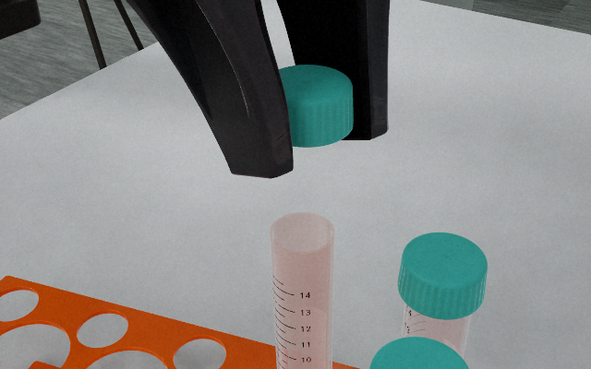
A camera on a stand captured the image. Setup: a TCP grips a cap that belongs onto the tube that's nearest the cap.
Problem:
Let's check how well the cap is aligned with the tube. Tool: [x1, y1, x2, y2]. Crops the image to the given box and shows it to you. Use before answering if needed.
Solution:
[160, 50, 460, 350]
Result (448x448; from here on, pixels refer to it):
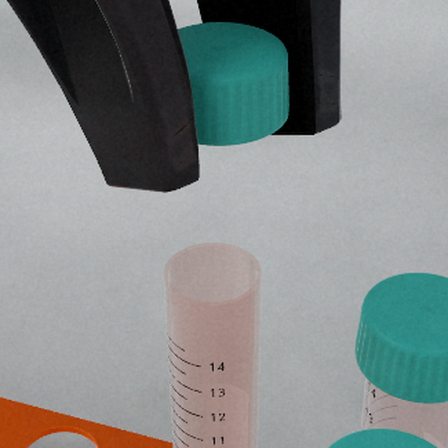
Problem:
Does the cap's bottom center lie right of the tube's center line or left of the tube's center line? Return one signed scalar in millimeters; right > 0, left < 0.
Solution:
1.1
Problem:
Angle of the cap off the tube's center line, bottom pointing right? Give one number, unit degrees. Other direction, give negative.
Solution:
0
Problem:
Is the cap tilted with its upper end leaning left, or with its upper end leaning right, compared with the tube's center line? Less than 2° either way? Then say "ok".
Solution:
ok
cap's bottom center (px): (219, 111)
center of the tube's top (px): (212, 272)
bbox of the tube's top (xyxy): [163, 242, 261, 304]
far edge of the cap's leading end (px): (219, 79)
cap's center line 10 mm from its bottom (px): (219, 51)
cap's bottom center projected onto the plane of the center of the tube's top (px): (219, 267)
